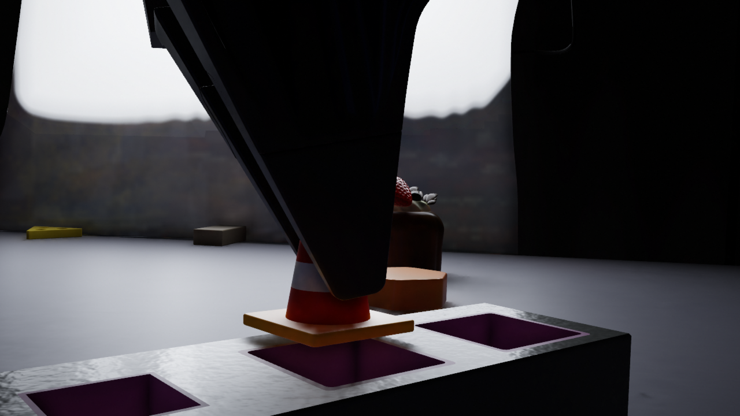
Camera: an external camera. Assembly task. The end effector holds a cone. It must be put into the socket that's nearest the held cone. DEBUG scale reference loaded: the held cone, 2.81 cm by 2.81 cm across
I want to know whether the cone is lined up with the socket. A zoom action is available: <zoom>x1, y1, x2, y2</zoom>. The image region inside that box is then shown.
<zoom>190, 16, 590, 416</zoom>
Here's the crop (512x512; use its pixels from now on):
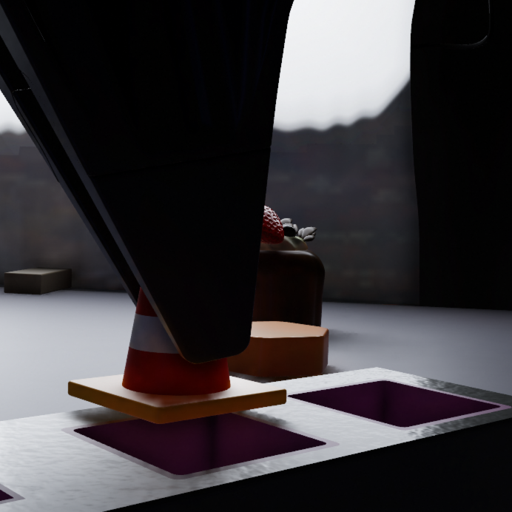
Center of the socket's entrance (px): x=198, y=436
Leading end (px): x=176, y=399
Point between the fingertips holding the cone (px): x=194, y=348
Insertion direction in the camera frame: [-0.03, 1.00, 0.05]
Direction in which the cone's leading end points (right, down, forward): [-0.02, 1.00, 0.03]
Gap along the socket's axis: 2 mm
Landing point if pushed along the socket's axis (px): x=175, y=412
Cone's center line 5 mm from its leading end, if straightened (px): x=176, y=371
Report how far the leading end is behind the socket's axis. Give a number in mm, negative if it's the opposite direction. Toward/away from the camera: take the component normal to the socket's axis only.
16
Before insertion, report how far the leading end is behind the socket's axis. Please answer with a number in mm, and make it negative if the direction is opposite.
16
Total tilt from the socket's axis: 1°
